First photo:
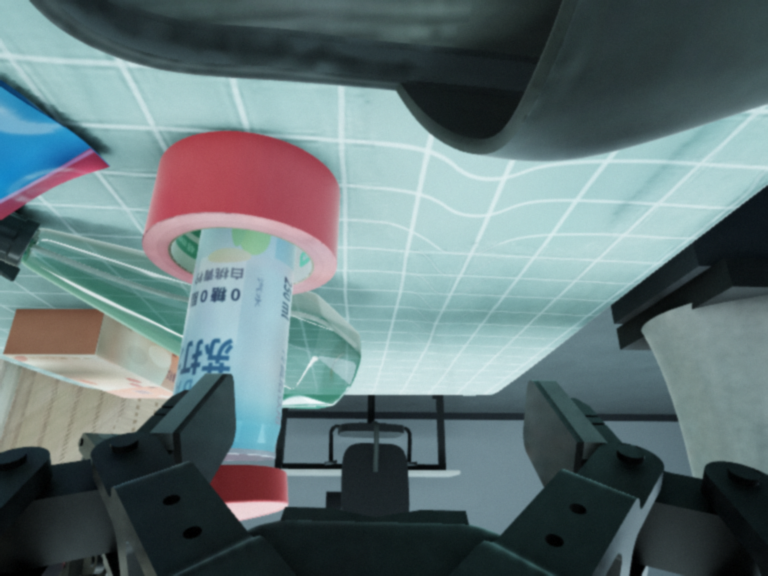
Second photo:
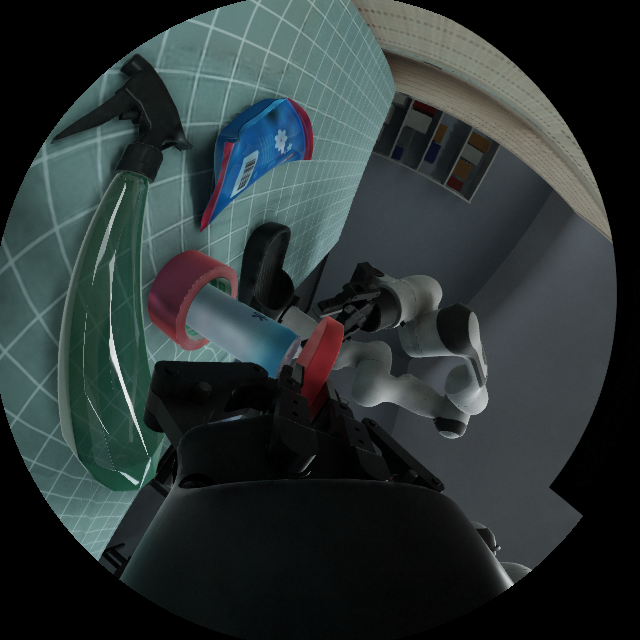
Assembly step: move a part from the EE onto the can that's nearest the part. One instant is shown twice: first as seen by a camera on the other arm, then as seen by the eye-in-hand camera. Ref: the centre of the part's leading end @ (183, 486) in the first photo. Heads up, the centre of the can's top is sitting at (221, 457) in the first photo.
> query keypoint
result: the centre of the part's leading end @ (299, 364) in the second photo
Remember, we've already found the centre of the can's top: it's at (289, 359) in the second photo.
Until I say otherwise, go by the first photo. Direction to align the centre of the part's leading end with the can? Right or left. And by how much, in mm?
right, 15.1 mm

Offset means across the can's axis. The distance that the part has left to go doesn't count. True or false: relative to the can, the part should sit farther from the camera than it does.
False

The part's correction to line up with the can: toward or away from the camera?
Toward

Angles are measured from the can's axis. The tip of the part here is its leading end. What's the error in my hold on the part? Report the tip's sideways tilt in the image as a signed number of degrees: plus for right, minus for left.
-7°

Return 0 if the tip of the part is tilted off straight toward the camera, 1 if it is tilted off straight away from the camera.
1

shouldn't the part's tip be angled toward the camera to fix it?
yes

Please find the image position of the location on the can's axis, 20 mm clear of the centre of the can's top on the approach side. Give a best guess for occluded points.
(215, 504)

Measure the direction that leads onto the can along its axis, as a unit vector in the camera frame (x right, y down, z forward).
[0.01, -0.92, 0.39]

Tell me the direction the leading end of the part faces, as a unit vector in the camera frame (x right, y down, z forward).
[-0.14, -0.87, 0.47]

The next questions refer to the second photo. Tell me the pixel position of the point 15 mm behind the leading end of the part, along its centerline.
(314, 372)

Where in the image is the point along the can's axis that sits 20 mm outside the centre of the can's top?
(307, 369)

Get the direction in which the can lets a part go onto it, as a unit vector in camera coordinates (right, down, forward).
[-0.88, -0.46, 0.08]

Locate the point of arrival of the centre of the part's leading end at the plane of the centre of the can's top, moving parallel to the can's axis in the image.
(286, 357)

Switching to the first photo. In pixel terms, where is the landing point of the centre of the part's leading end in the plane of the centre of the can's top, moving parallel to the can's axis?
(188, 458)
